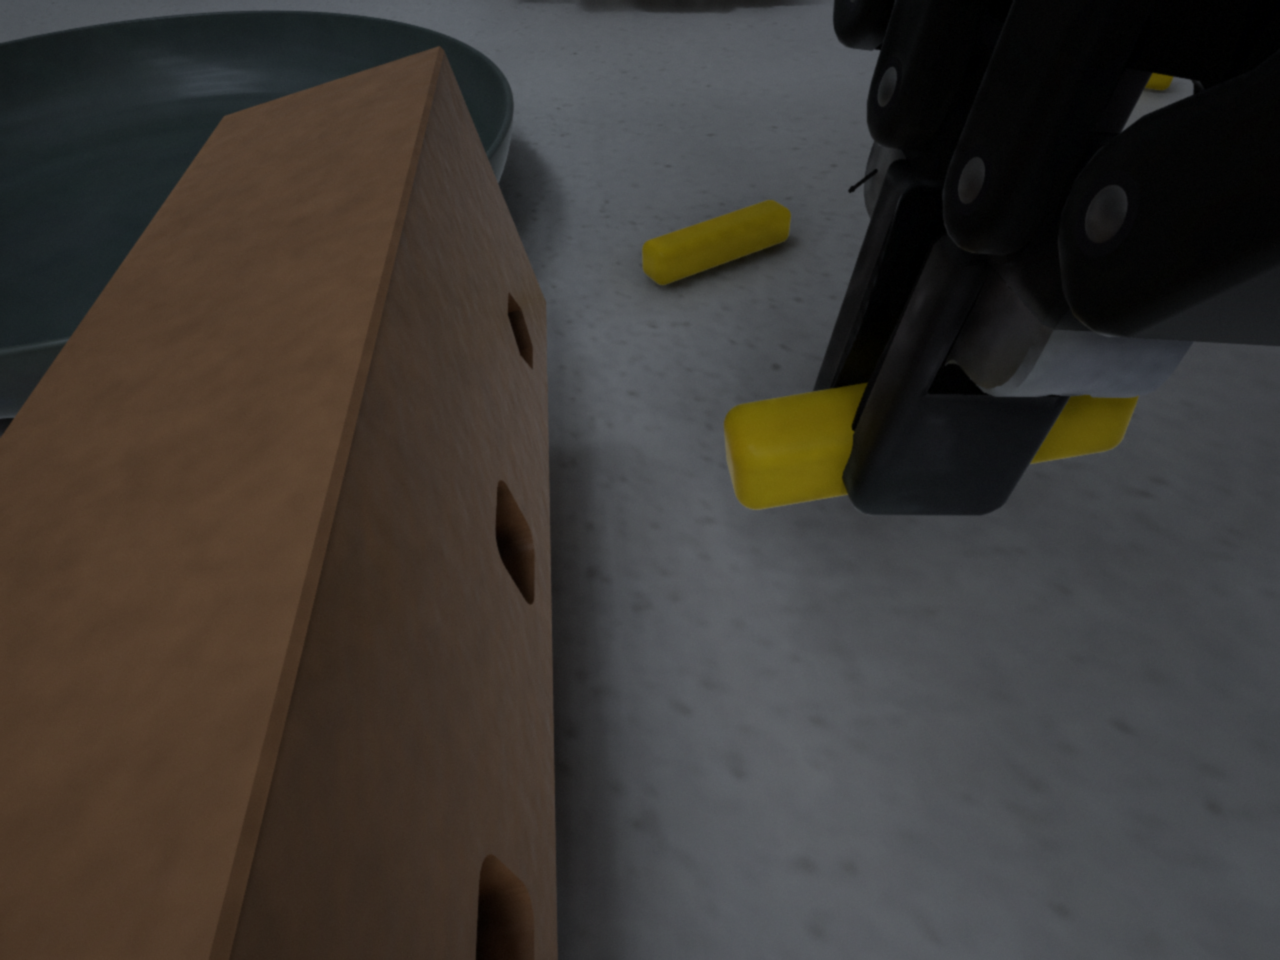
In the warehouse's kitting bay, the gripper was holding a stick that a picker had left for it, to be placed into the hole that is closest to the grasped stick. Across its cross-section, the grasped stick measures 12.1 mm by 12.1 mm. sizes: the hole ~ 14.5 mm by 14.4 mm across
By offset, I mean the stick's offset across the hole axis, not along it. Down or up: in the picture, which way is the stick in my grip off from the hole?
up
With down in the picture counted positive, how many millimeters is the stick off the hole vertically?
-3.8 mm
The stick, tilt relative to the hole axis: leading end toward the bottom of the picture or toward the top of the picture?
Up
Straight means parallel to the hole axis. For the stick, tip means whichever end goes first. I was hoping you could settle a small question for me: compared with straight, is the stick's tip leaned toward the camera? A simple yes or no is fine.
Yes
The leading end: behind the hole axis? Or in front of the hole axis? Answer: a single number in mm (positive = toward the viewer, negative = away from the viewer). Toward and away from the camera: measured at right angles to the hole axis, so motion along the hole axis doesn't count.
-3.5
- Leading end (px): (729, 460)
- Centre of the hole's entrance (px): (516, 542)
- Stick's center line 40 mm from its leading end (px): (1021, 410)
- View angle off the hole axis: 74°
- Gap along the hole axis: 30.6 mm
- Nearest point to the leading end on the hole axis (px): (735, 487)
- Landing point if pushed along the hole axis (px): (516, 513)
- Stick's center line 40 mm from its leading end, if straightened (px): (1028, 385)
